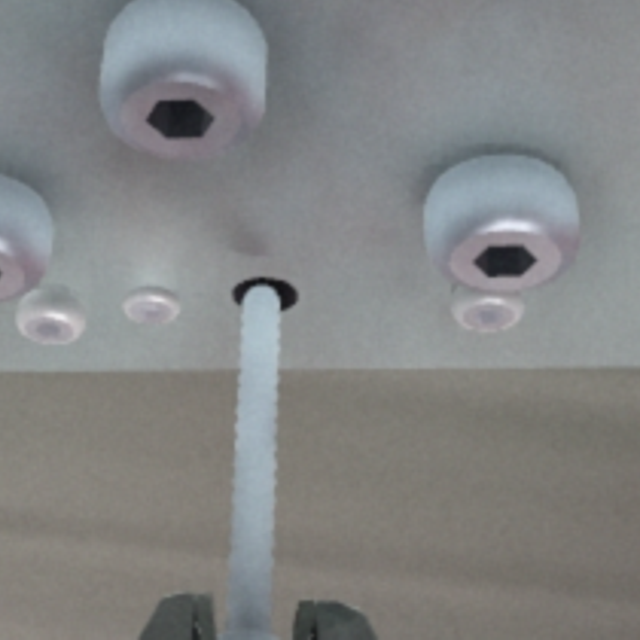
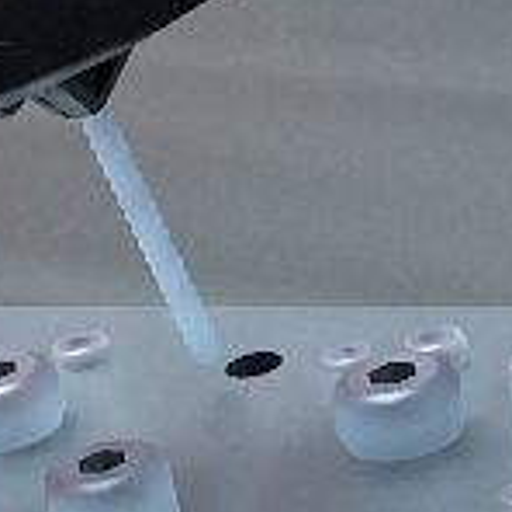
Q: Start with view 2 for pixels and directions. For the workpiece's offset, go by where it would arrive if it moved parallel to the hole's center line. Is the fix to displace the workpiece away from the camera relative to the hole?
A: Yes
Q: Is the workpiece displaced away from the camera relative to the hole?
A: No
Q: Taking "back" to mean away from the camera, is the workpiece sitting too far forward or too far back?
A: too far forward
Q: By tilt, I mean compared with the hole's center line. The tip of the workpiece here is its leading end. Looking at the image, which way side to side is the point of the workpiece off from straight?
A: Right
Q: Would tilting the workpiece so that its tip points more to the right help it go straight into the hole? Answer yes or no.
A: no
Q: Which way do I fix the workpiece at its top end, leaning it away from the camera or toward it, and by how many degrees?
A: Away from the camera, 15°
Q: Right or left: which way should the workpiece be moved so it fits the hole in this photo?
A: right
